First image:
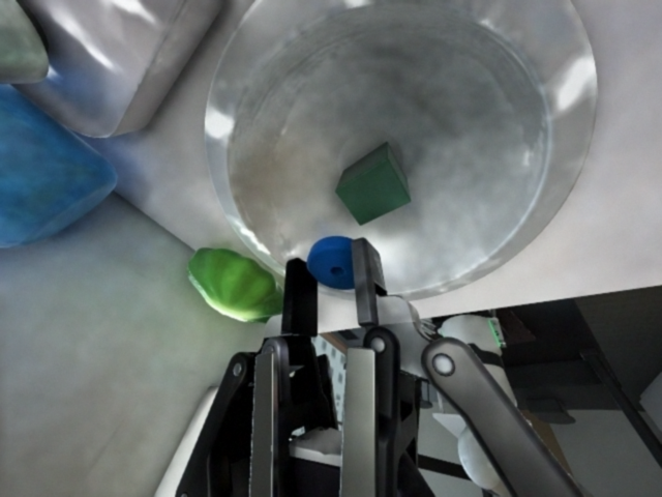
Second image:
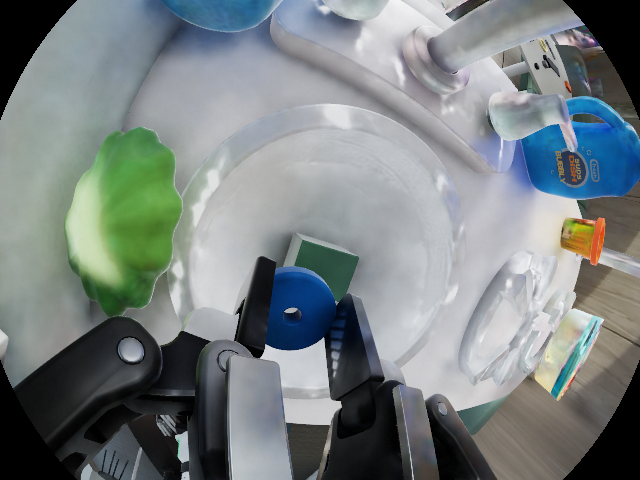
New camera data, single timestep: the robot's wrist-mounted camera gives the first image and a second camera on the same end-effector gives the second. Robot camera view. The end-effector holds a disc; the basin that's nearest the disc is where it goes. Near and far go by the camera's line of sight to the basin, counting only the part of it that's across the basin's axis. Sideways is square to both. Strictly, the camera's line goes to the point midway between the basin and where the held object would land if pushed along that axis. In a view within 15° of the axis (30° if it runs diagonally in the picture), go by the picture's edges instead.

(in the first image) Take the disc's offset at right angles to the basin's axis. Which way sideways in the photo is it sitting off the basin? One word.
left
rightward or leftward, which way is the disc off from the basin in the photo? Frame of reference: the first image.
leftward
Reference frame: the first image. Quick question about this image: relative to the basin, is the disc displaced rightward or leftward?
It's displaced leftward.
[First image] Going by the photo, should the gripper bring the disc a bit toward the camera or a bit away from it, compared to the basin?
A bit toward the camera, 24.2 mm.
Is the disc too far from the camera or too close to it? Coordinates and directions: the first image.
Too far from the camera, by 24.2 mm.
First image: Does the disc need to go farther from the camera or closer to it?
Closer to the camera, by 24.2 mm.
